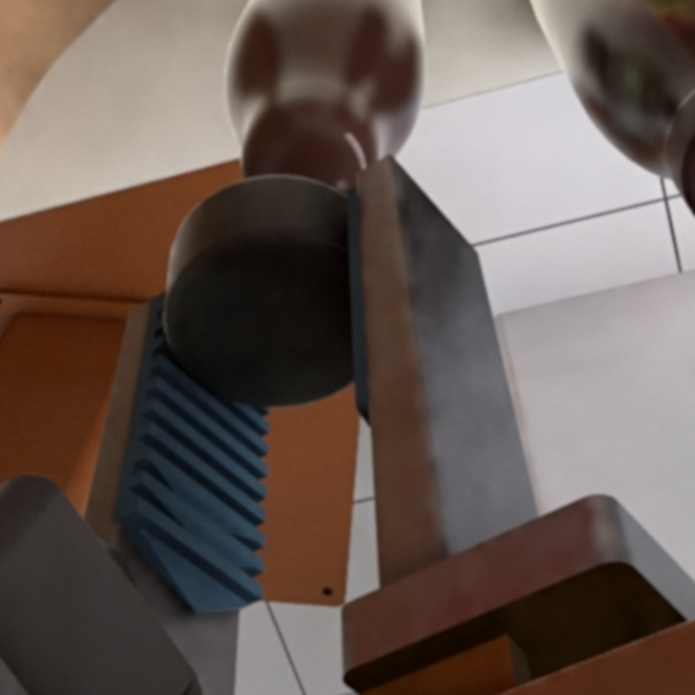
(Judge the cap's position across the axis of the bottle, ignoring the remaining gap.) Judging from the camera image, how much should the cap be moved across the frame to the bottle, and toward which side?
2.0 mm toward the right
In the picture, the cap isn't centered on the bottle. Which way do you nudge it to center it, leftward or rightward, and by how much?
Rightward, 2.0 mm
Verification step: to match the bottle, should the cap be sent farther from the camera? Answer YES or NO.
YES
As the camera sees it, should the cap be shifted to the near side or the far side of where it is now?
the far side
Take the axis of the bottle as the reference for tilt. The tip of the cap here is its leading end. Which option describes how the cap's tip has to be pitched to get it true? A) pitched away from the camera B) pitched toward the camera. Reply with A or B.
A
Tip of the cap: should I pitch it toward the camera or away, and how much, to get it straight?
Away, 8°
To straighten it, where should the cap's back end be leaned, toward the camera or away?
It should be leaned toward the camera.
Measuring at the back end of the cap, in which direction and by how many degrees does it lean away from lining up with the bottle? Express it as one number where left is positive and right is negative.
-8°
